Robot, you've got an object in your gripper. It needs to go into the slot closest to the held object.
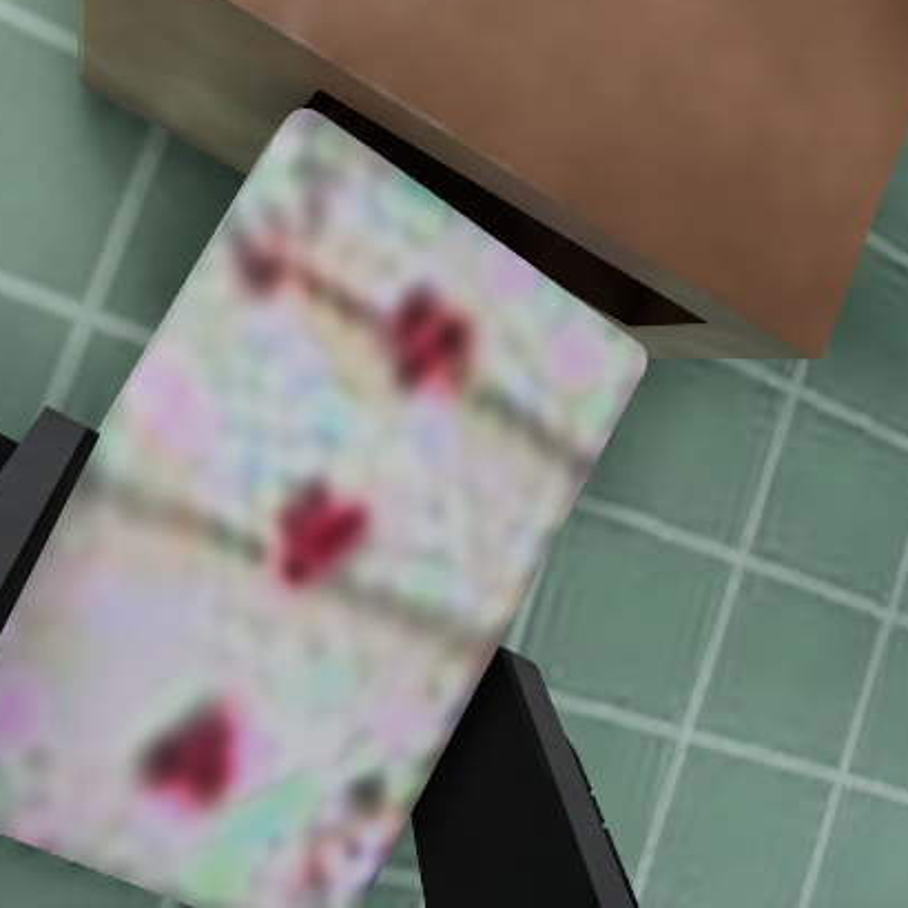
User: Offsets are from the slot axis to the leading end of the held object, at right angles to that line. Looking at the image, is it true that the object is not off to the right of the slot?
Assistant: Yes

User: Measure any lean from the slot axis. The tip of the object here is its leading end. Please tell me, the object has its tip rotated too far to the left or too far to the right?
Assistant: Too far to the right.

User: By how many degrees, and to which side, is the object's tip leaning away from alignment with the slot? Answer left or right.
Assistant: 5.9 degrees, right

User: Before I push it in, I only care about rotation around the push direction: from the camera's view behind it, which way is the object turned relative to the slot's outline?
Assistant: Counterclockwise

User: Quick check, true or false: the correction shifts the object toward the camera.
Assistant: False

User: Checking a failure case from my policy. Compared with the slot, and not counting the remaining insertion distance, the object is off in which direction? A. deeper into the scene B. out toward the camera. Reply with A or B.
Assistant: B

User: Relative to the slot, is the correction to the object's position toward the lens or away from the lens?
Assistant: Away from the lens
